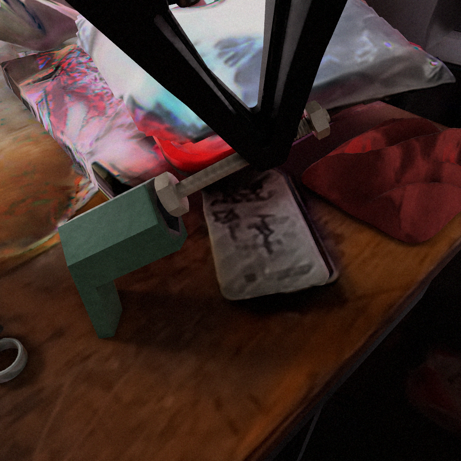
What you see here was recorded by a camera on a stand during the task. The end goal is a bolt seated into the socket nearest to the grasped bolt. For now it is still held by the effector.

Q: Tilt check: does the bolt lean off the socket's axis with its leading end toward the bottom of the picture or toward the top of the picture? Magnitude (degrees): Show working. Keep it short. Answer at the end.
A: Leading end at (164, 198)
50 mm back along its center line: (286, 135)
If it were straight, that would be at (287, 138)
The difference has a component of 3.0 px toward the top of the picture
At about 2.88 px/mm, that's 3.0 / 2.88 = 1.0 mm
Its back end leans asin(1.0 / 50) = 1° that way, so its leading end points toward the bottom of the picture
=> Down, 1°
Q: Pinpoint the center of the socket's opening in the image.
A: (168, 211)
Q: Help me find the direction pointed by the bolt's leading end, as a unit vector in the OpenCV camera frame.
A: [-0.89, 0.43, 0.18]
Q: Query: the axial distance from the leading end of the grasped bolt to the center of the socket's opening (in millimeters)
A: 1.9 mm
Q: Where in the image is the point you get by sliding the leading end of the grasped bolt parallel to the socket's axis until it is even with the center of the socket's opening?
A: (160, 200)
